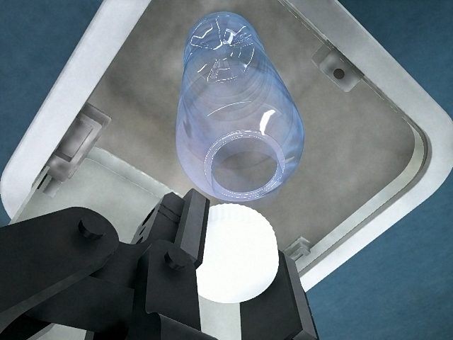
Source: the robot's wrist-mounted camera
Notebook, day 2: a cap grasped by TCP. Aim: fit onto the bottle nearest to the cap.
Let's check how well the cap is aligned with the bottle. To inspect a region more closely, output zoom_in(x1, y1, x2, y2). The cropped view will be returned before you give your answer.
zoom_in(90, 70, 360, 340)
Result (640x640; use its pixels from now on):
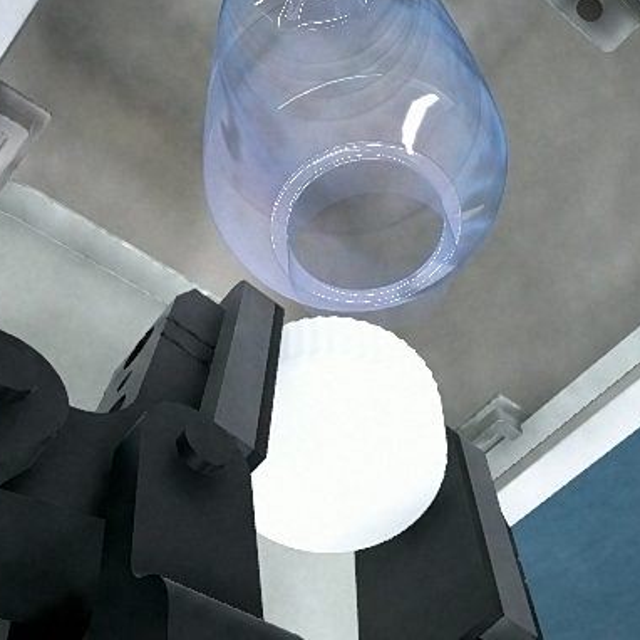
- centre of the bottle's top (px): (366, 230)
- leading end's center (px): (329, 414)
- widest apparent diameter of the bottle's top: 195 px
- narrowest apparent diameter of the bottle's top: 163 px
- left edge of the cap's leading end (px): (219, 427)
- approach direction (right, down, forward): [-0.06, -0.54, 0.84]
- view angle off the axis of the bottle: 33°
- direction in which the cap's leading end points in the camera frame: [0.01, -0.38, 0.93]
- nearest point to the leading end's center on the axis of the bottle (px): (387, 335)
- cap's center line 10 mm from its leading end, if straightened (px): (334, 468)
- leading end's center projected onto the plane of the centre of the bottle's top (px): (318, 303)

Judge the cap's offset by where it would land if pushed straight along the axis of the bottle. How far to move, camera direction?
12.8 mm toward the camera.

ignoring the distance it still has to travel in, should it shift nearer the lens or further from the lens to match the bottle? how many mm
nearer the lens, 12.8 mm

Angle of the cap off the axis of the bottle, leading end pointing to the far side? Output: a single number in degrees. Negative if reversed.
11

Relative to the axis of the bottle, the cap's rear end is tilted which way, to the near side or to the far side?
near side

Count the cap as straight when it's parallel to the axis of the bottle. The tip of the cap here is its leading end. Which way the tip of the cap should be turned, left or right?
It should be turned to the left.

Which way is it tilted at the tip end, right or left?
right
